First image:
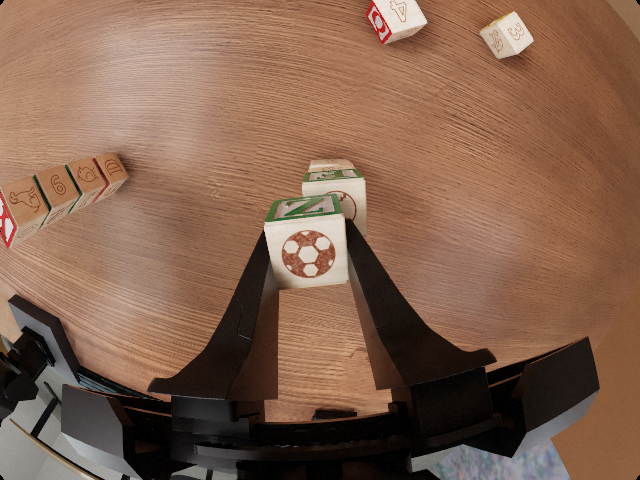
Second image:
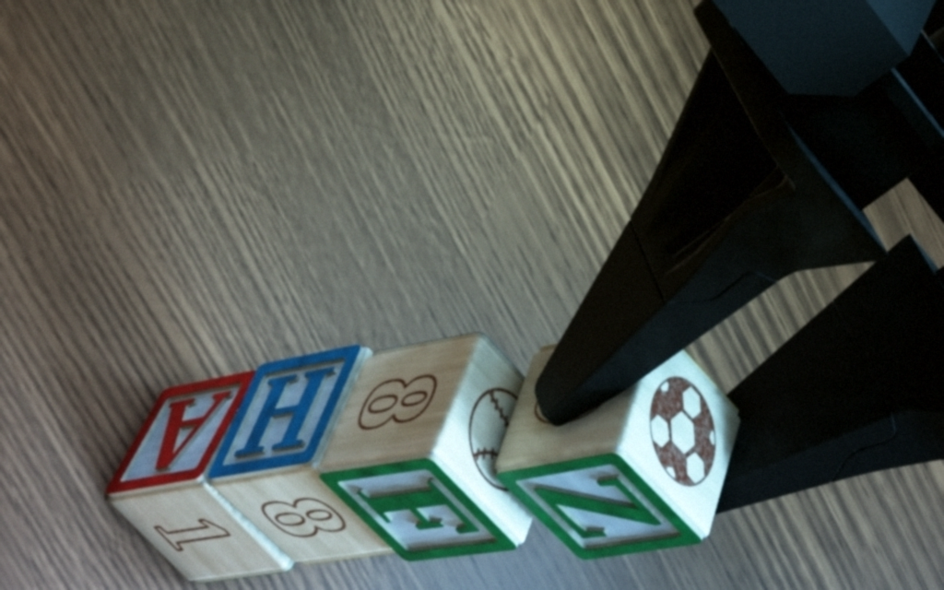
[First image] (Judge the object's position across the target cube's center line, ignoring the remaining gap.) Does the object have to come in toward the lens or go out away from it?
in

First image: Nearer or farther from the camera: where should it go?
nearer

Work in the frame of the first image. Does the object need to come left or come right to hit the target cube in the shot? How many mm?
Right, 13.3 mm

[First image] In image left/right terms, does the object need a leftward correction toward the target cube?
No
